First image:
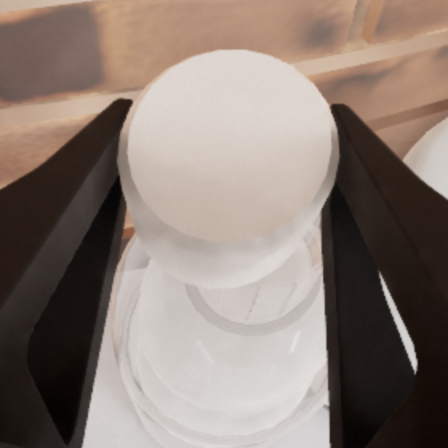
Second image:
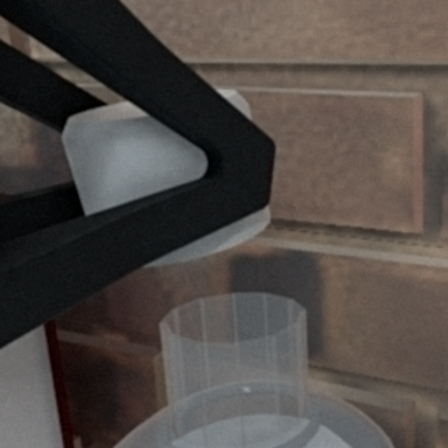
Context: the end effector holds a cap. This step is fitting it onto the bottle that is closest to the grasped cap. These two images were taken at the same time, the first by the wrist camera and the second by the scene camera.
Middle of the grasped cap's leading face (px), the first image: (222, 197)
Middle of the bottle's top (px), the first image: (266, 224)
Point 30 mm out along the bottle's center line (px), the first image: (287, 158)
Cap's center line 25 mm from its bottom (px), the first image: (228, 151)
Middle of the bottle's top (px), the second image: (234, 316)
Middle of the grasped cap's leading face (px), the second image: (187, 233)
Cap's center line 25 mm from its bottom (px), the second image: (158, 124)
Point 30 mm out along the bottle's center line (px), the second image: (225, 186)
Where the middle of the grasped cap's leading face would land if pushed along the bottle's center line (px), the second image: (194, 308)
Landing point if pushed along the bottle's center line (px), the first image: (216, 234)
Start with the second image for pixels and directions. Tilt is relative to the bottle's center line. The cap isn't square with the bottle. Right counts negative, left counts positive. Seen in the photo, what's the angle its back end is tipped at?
9°
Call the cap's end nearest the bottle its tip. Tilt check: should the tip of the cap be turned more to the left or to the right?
left
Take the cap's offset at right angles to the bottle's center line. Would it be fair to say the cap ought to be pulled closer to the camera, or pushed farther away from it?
pulled
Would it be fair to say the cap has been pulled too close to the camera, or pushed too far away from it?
pushed
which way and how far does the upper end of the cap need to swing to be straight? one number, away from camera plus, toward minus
+4°
